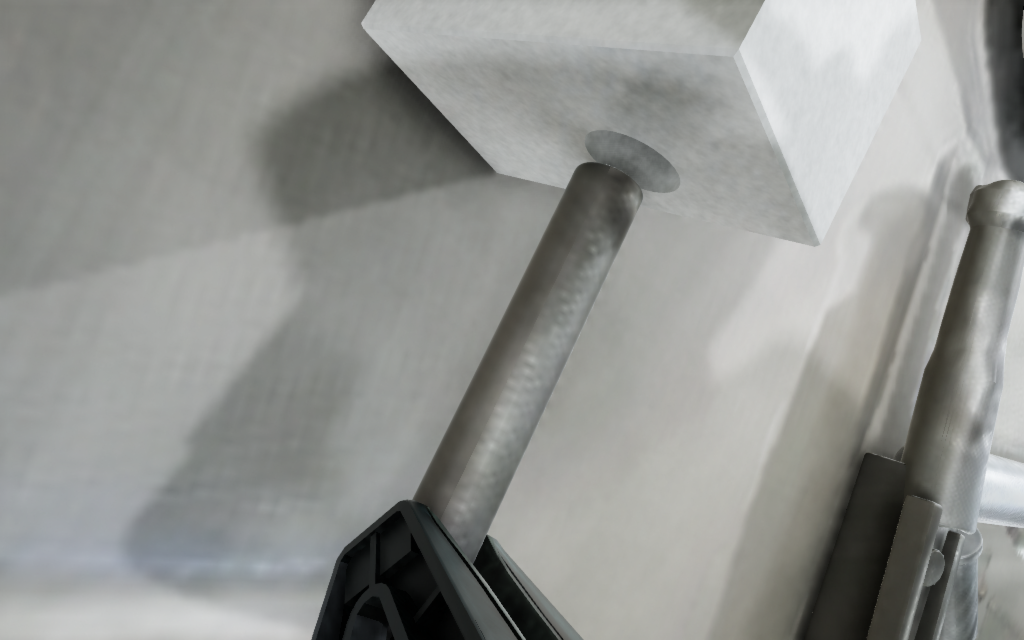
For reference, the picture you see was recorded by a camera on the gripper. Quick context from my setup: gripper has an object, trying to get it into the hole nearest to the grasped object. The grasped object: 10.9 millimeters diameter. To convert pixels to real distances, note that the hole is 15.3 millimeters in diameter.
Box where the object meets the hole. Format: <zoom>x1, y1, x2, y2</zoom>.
<zoom>350, 10, 740, 400</zoom>
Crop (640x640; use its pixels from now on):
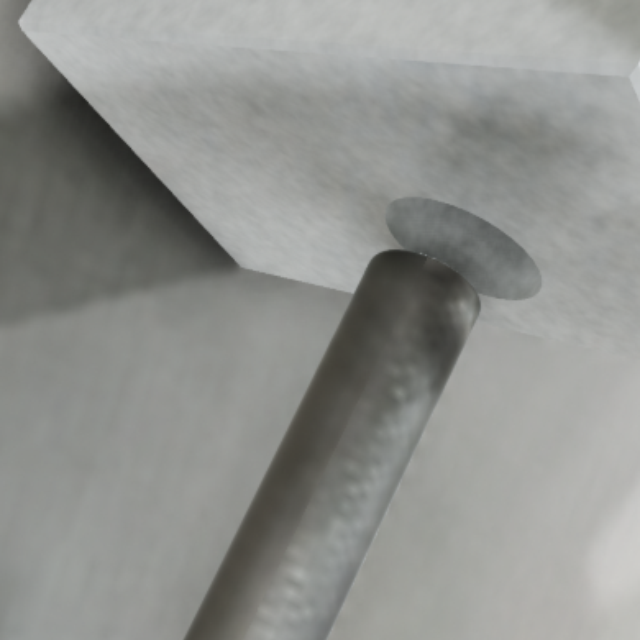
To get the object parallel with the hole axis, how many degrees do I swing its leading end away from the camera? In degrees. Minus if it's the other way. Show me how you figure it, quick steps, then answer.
If it were straight, the object would be seen about 69° from end-on
It's seen about 65° from end-on
Its back end leans 69 - 65 = 4° closer to the camera, so its leading end points farther from the camera
Answer: -4
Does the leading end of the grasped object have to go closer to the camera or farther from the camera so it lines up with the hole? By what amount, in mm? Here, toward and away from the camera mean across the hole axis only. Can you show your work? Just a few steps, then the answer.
Leading end at (427, 280), hole at (462, 250)
Gap along the axis ≈ 3.1 mm
Pushed straight in, it lands at (443, 252)
Its miss has a component of 10.1 px farther from the camera
Scale that way ≈ 4.49 px/mm
Offset = 10.1 / 4.49 = 2.2 mm
Answer: 2.2 mm closer
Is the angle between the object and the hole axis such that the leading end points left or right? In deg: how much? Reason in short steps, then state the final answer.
Leading end at (427, 280)
30 mm back along its center line: (285, 577)
If it were straight, that would be at (267, 571)
The difference has a component of 18.6 px right
At about 11.72 px/mm, that's 18.6 / 11.72 = 1.6 mm
Its back end leans asin(1.6 / 30) = 3° that way, so its leading end points left
Answer: 3° left
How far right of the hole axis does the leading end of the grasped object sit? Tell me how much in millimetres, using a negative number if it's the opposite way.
-1.4
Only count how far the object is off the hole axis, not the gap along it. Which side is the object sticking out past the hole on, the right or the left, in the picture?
left
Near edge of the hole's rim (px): (480, 217)
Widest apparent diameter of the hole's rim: 174 px
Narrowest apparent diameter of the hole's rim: 71 px
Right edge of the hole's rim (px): (538, 292)
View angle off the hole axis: 67°
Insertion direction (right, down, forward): [0.48, -0.86, 0.16]
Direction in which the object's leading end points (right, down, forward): [0.43, -0.88, 0.22]
